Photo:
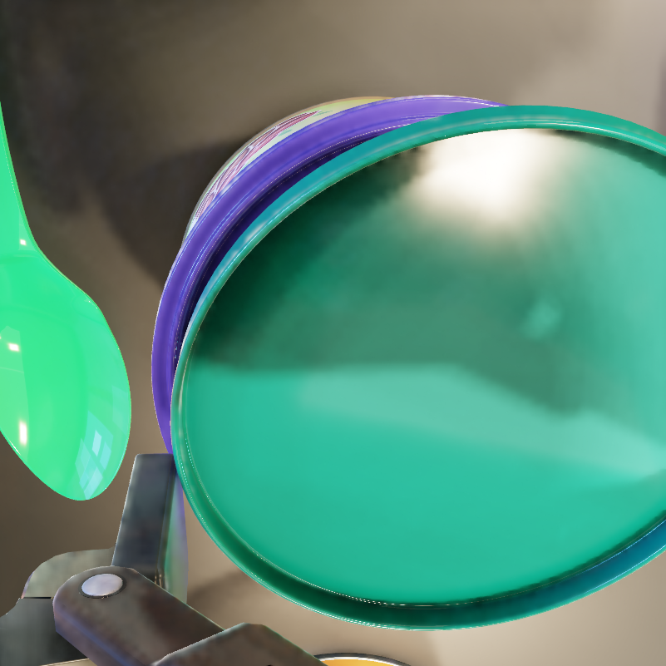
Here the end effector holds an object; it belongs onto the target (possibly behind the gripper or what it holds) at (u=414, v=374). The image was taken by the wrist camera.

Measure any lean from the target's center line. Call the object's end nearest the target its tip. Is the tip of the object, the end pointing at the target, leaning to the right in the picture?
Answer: Yes
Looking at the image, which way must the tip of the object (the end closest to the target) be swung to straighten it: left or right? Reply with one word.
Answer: left
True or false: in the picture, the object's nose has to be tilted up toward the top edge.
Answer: False
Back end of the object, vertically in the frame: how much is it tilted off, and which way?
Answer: 10°, down
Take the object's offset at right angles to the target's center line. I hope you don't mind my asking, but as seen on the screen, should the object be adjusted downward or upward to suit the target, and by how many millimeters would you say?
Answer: Downward, 3.7 mm
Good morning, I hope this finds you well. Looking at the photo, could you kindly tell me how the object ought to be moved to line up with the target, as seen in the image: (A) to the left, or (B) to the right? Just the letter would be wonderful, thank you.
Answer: A
